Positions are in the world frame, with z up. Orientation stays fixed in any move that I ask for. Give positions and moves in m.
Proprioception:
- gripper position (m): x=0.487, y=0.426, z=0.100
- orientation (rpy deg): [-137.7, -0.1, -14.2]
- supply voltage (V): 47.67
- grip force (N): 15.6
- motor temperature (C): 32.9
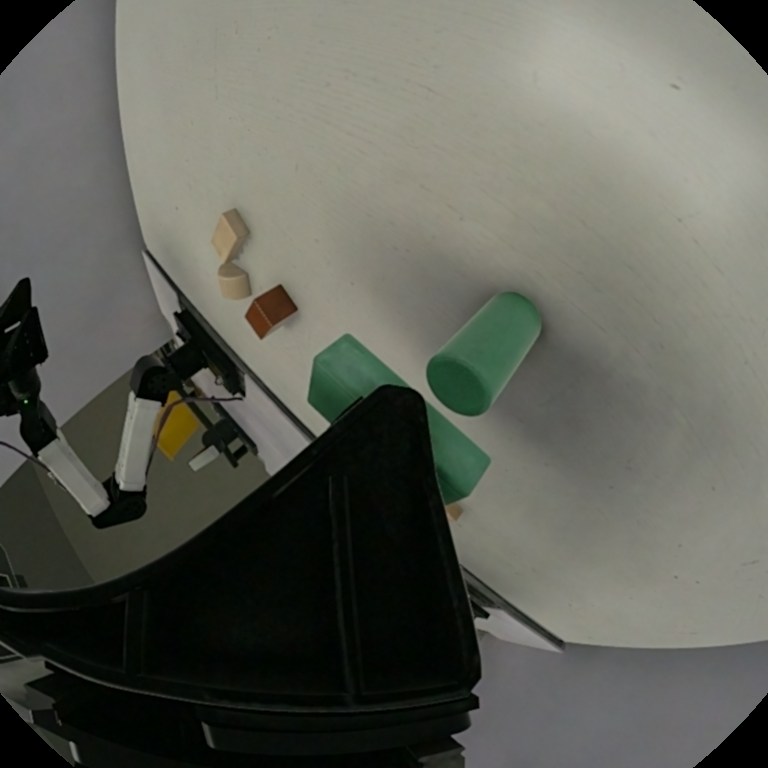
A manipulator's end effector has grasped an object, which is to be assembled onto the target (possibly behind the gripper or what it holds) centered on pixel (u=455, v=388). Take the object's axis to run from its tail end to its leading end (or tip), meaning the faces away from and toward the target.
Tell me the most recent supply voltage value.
47.67 V

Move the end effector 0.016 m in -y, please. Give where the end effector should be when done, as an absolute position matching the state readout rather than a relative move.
x=0.487, y=0.410, z=0.100

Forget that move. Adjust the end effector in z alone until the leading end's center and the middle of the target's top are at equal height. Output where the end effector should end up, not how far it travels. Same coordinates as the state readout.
x=0.487, y=0.426, z=0.074
